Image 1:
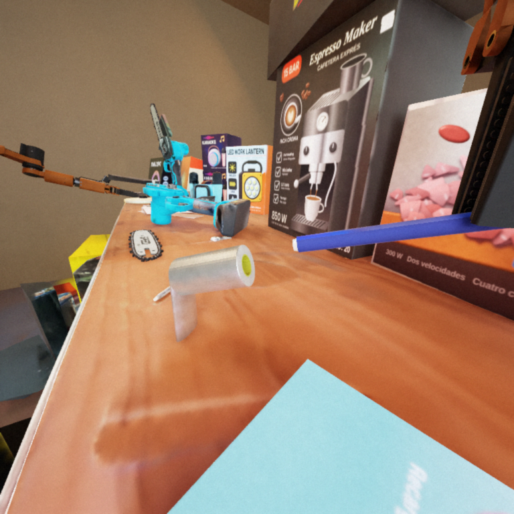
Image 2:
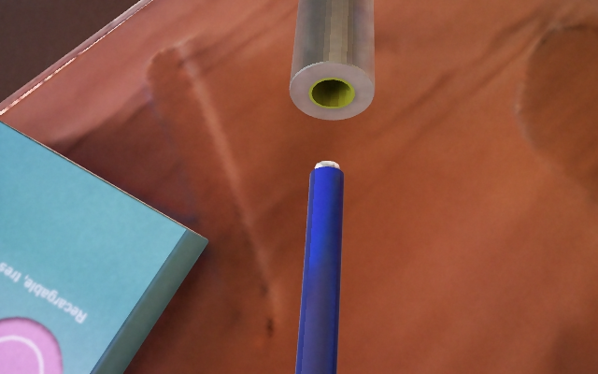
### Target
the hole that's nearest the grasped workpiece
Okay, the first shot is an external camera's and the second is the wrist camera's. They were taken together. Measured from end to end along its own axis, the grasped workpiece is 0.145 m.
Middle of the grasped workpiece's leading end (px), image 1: (293, 245)
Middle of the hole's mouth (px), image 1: (246, 265)
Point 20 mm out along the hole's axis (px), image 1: (275, 260)
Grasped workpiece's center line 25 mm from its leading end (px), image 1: (338, 239)
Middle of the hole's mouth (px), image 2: (331, 93)
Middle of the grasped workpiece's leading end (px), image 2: (327, 166)
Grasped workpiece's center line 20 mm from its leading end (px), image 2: (323, 234)
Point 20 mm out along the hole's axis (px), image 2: (329, 143)
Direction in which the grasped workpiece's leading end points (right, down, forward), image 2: [0.08, -0.89, 0.45]
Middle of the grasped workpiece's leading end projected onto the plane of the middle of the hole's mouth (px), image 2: (331, 77)
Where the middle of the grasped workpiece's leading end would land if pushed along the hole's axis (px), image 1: (243, 254)

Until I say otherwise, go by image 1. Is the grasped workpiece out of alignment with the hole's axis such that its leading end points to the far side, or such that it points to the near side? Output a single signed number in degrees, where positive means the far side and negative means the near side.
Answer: 0

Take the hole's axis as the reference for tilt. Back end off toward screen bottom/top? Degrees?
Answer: Toward screen bottom, 3°

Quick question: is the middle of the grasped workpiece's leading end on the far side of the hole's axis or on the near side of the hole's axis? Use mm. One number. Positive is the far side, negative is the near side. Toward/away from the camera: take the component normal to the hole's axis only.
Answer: -2.5

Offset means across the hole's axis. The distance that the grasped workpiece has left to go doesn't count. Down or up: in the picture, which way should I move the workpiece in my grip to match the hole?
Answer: down

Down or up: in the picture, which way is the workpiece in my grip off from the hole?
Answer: up

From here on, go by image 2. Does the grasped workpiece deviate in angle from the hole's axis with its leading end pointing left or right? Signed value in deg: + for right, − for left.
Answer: 1
